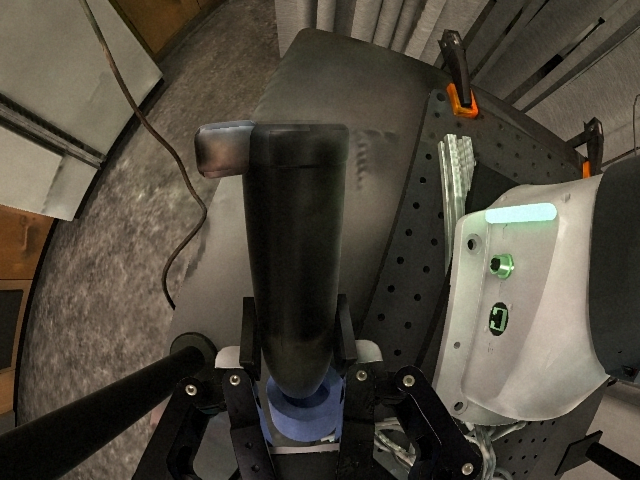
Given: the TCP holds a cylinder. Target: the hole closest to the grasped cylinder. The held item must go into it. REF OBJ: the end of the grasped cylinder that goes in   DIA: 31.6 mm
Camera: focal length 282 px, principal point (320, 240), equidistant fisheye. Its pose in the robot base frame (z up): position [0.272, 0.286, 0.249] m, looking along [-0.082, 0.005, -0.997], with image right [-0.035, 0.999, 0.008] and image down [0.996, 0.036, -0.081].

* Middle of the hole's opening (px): (305, 387)
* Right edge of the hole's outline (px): (330, 386)
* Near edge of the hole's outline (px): (306, 408)
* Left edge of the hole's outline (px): (280, 387)
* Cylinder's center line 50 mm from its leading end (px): (296, 329)
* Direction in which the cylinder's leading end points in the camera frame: [-0.03, 0.89, 0.45]
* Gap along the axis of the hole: 5.4 mm
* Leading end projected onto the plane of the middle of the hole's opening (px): (299, 388)
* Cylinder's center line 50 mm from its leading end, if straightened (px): (297, 330)
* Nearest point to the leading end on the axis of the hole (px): (305, 382)

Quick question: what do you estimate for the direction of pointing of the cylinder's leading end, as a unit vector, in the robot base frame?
[0.86, 0.01, -0.52]

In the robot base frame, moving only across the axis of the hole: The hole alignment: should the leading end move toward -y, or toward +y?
+y

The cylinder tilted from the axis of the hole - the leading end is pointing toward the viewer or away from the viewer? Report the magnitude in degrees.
Toward, 1°

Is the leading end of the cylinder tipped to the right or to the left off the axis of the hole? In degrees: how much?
0°

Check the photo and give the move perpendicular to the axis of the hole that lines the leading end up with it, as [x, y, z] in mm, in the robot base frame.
[-0.4, 4.0, -0.7]

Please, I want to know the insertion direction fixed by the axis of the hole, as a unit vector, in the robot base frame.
[0.85, 0.00, -0.52]

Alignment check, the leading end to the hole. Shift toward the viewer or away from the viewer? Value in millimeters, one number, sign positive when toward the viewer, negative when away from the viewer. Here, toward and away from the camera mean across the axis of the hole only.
-0.5
